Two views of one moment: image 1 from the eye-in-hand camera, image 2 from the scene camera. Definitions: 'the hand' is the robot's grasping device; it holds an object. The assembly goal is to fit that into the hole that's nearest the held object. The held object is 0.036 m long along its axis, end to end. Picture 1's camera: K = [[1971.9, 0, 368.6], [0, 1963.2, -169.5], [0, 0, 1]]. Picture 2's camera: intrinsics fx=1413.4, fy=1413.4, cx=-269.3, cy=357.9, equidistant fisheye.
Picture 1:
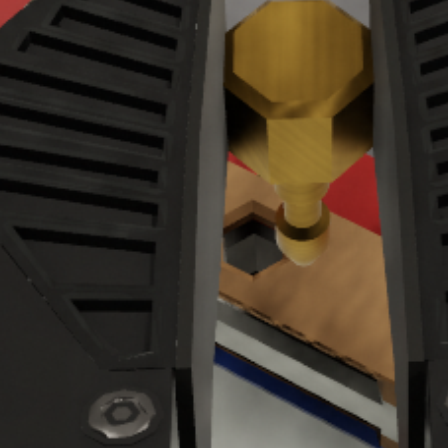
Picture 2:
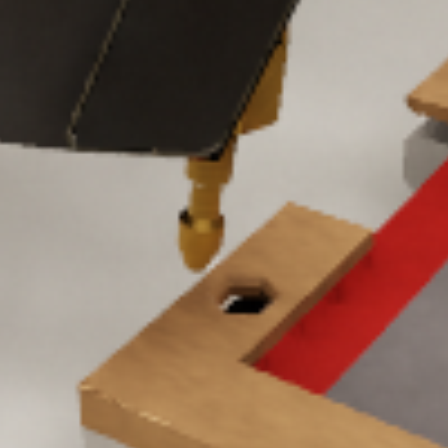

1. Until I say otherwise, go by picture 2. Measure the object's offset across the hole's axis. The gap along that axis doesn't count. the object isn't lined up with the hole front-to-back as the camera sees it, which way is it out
forward, toward the camera

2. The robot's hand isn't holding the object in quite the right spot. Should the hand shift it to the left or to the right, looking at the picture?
It should shift it to the right.

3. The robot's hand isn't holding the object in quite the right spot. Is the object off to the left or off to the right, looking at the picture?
It's off to the left.

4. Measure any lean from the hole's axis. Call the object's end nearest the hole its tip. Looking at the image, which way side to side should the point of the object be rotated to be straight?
Right

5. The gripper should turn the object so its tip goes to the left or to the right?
So the tip goes to the right.
